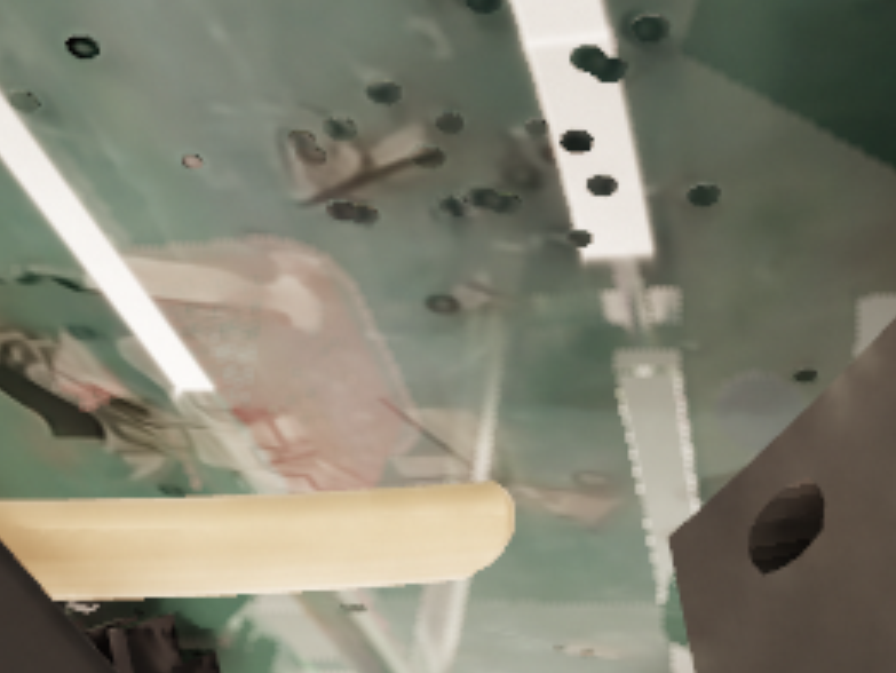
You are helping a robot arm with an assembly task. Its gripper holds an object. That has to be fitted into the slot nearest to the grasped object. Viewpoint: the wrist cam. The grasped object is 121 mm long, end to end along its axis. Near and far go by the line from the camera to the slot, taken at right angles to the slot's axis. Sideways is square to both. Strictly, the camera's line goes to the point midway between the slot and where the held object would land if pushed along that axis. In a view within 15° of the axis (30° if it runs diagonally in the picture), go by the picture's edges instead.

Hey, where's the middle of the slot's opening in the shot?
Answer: (785, 527)
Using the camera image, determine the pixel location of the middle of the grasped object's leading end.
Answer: (493, 530)
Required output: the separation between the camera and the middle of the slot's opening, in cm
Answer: 14.1 cm
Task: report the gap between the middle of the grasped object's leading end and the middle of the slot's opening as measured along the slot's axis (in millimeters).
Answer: 32.5 mm
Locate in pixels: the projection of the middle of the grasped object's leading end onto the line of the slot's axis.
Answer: (487, 568)
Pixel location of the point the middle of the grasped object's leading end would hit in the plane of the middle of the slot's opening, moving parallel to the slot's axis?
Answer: (794, 490)
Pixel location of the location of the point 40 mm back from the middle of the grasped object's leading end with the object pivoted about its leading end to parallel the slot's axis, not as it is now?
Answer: (48, 559)
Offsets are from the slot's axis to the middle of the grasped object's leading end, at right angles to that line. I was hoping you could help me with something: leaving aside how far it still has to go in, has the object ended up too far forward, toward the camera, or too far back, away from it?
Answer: forward
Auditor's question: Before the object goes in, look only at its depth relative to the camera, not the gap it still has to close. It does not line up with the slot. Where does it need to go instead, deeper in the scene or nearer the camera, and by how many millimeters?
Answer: Deeper in the scene, 2.5 mm
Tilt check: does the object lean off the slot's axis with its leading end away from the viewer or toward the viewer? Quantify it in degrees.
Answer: 0°
